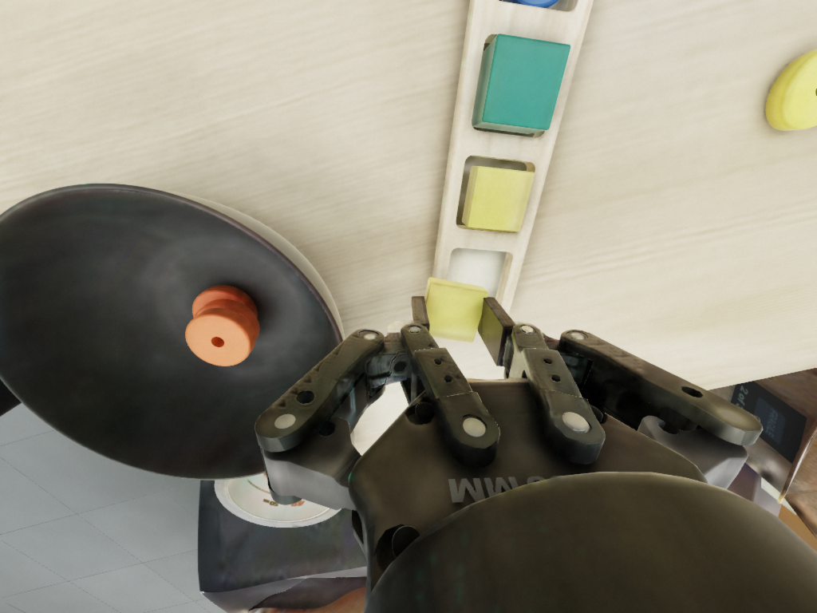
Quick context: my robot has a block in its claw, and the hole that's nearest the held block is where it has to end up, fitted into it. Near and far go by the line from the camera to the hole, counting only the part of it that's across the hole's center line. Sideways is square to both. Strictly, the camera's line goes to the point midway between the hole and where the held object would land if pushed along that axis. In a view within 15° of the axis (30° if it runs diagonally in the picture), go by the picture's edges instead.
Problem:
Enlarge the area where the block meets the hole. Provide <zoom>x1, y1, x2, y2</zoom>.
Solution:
<zoom>310, 150, 560, 400</zoom>
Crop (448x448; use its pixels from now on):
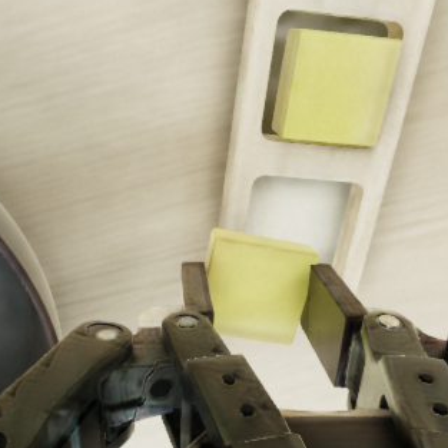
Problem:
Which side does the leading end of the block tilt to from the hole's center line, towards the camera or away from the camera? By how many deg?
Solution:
2° away
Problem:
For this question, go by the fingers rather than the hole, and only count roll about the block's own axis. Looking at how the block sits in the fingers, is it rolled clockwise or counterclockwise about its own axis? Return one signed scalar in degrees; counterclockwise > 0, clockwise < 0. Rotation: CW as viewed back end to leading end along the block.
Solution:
-10
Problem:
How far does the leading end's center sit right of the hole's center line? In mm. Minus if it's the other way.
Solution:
-22.2
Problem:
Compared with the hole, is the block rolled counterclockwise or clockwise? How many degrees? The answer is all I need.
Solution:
6° clockwise
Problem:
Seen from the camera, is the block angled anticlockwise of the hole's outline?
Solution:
No
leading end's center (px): (250, 281)
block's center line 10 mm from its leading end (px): (255, 294)
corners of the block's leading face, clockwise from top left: (212, 226), (311, 244), (284, 331), (191, 316)
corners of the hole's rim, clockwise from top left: (253, 174), (366, 183), (340, 285), (236, 278)
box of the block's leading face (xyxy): [191, 226, 311, 331]
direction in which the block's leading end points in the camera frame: [-0.03, -0.40, 0.92]
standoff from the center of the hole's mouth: 21.4 mm
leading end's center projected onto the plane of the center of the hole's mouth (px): (240, 255)
